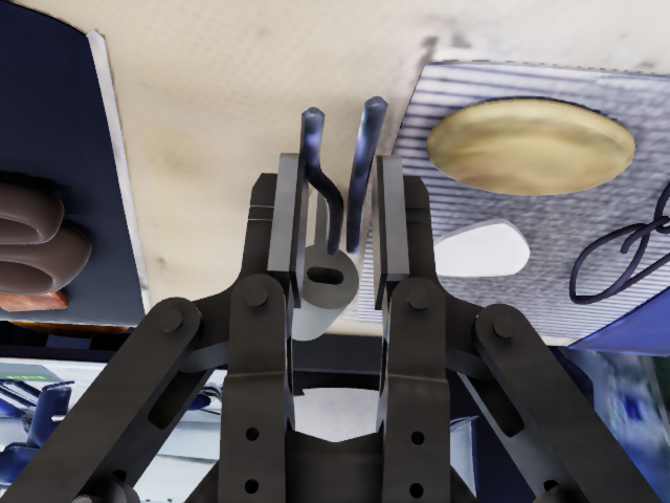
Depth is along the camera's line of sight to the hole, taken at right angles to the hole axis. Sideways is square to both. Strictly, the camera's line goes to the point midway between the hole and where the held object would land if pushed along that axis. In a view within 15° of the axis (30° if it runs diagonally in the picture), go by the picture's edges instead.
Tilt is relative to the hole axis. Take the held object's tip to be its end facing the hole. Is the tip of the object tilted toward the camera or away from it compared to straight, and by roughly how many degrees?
Away from the camera, 8.1°
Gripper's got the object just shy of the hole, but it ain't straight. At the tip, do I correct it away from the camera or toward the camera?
Toward
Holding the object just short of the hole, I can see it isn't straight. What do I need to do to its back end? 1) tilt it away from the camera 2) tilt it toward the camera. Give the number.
1
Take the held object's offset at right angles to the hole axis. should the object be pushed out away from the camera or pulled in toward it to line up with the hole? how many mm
pulled in toward the camera, 3.8 mm
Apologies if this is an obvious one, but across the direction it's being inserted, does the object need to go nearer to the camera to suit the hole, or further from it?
nearer
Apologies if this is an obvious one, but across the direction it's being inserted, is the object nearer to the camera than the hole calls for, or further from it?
further
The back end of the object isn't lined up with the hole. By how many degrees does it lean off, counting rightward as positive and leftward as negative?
-13.1°
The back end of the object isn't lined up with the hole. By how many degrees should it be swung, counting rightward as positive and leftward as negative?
+13.1°
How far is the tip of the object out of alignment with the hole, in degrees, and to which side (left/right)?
13.1 degrees, right
